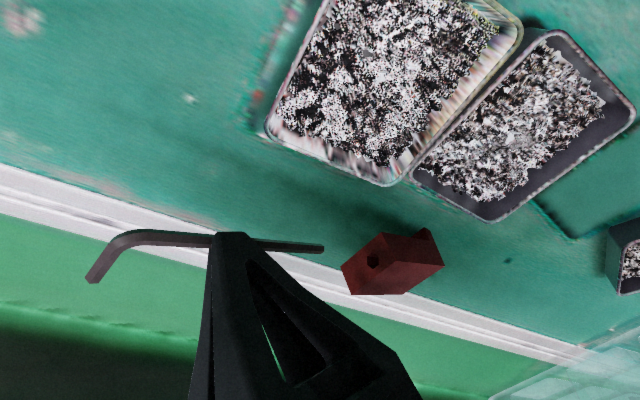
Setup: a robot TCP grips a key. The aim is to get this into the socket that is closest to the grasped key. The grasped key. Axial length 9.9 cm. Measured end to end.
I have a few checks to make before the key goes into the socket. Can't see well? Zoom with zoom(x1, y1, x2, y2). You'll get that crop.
zoom(240, 180, 420, 360)
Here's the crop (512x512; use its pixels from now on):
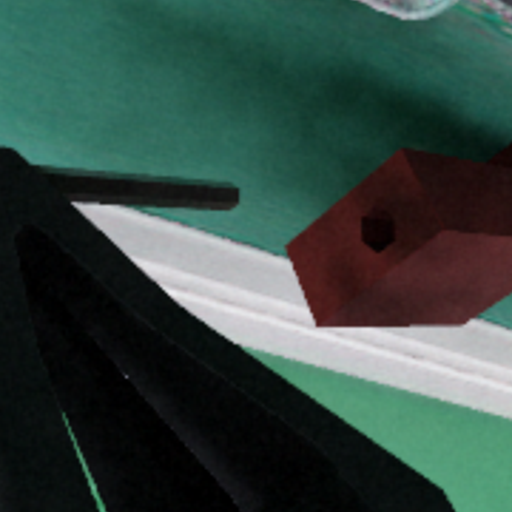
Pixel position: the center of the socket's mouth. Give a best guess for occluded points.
x=377, y=228
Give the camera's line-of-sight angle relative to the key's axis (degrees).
39°
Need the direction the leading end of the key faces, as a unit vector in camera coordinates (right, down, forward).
[0.64, 0.16, 0.76]
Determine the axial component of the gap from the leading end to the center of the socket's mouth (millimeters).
32.5 mm
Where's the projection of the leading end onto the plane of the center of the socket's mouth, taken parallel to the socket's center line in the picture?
x=345, y=209
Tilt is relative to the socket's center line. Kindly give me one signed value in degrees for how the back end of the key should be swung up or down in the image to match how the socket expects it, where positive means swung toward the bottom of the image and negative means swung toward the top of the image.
-2°
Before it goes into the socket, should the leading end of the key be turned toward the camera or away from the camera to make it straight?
toward
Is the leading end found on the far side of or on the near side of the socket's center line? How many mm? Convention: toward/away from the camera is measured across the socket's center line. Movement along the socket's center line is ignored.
Far side, 9.0 mm
